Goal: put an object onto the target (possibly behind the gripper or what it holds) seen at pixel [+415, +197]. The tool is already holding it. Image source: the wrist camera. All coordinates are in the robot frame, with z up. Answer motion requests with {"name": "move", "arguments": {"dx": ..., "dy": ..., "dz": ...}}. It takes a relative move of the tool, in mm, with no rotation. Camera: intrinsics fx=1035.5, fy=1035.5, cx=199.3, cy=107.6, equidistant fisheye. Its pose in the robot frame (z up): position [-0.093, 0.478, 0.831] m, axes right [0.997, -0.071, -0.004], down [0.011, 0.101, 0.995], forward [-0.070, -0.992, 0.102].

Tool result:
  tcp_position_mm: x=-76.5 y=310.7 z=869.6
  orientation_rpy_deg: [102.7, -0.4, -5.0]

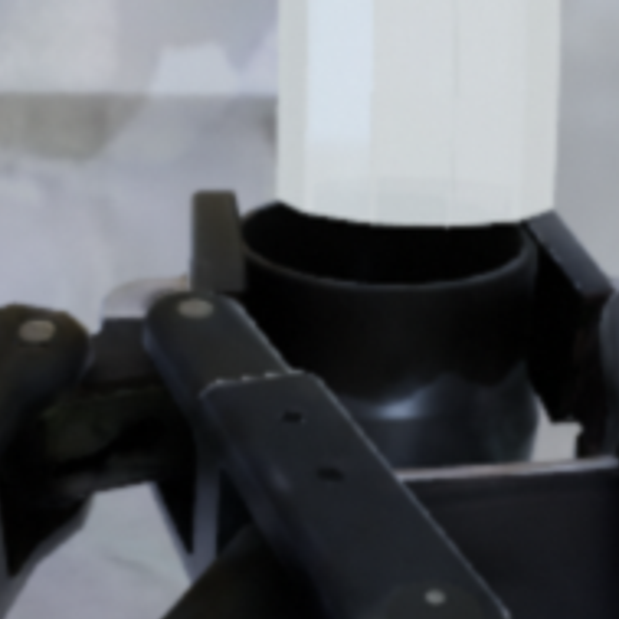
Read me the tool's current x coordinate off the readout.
-76.5 mm
